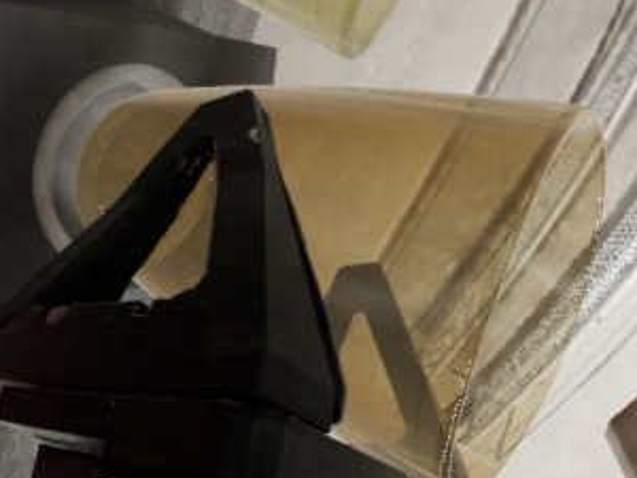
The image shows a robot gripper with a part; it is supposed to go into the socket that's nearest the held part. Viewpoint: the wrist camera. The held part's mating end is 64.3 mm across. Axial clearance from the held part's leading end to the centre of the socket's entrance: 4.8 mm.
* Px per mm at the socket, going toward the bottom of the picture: 2.8
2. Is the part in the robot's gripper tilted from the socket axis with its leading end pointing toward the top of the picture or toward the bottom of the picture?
Up
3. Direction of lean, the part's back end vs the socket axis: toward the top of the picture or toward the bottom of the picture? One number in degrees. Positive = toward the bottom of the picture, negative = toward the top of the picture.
+2
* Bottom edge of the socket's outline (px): (107, 259)
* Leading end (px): (149, 177)
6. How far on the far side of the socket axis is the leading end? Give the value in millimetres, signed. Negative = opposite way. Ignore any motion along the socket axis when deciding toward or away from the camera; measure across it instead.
+4.8
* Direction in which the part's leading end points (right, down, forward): [-0.71, -0.25, 0.66]
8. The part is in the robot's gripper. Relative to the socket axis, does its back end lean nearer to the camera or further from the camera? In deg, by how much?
1 deg nearer
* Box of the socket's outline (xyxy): [49, 81, 199, 260]
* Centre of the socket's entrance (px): (131, 172)
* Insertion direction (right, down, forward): [-0.73, -0.21, 0.65]
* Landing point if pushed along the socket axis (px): (141, 175)
